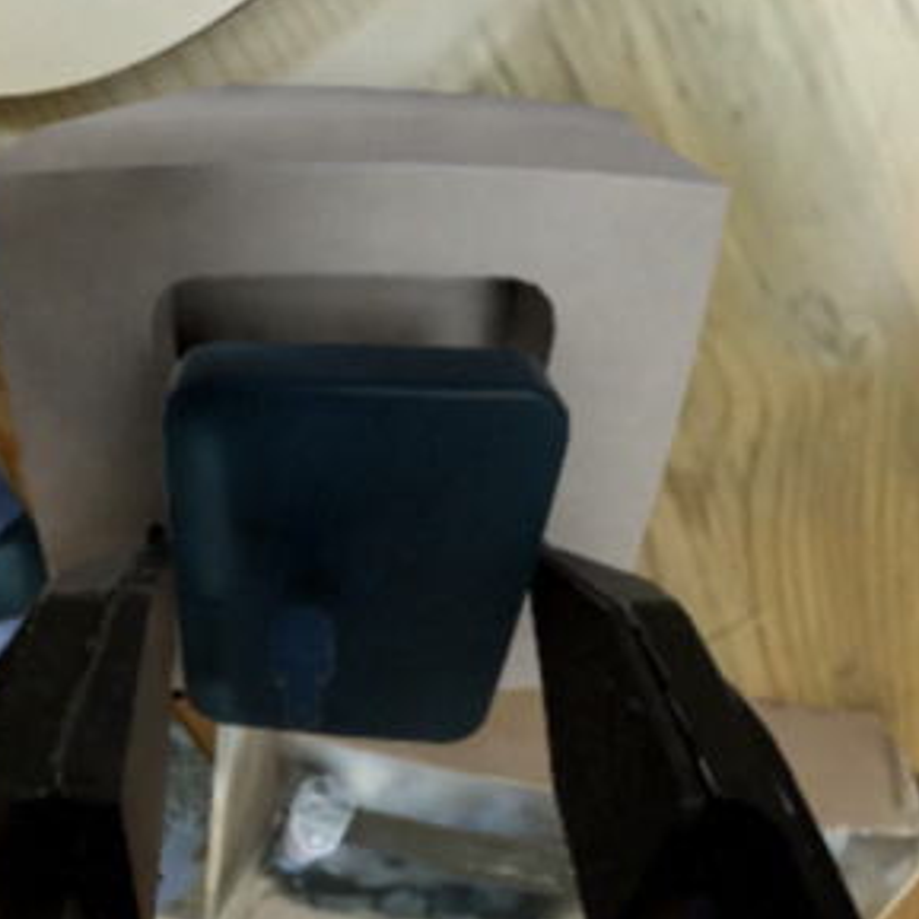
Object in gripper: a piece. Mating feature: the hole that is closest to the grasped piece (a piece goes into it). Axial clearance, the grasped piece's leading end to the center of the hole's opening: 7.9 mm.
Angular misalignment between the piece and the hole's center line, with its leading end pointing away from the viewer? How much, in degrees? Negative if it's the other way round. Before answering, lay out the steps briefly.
Leading end at (352, 546)
30 mm back along its center line: (367, 716)
If it were straight, that would be at (366, 725)
The difference has a component of 8.2 px toward the viewer
At about 5.44 px/mm, that's 8.2 / 5.44 = 1.5 mm
Its rear end leans asin(1.5 / 30) = 3° that way, so its leading end points away from the viewer
So: +3
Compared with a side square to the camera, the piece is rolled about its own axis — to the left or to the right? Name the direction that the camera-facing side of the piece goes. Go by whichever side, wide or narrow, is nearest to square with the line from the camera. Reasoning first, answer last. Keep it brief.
Across its leading end, its midline runs from (181, 543) to (516, 547)
Square to the camera, that would run from (184, 561) to (519, 528)
So it's rolled about 8° to the right
So: right
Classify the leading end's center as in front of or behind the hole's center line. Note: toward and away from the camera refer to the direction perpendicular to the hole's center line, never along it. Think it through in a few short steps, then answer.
Leading end at (352, 546), hole at (350, 491)
Gap along the axis ≈ 7.9 mm
Pushed straight in, it lands at (348, 510)
Its miss has a component of 18.8 px away from the viewer
Scale that way ≈ 5.56 px/mm
Offset = 18.8 / 5.56 = 3.4 mm
So: behind
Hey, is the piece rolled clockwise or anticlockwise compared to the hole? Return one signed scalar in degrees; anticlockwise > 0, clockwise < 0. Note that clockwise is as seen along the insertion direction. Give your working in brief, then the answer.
Across its leading end, its midline runs from (181, 543) to (516, 547)
Matched to the hole, that would run from (181, 546) to (517, 544)
So it's rolled about 1° clockwise
So: -1
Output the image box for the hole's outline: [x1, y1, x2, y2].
[152, 274, 553, 645]
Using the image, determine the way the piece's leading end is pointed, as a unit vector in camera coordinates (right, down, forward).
[0.03, -0.51, 0.86]
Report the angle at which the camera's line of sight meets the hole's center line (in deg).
37°
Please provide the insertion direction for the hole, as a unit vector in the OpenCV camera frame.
[0.03, -0.55, 0.83]
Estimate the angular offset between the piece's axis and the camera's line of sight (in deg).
38°
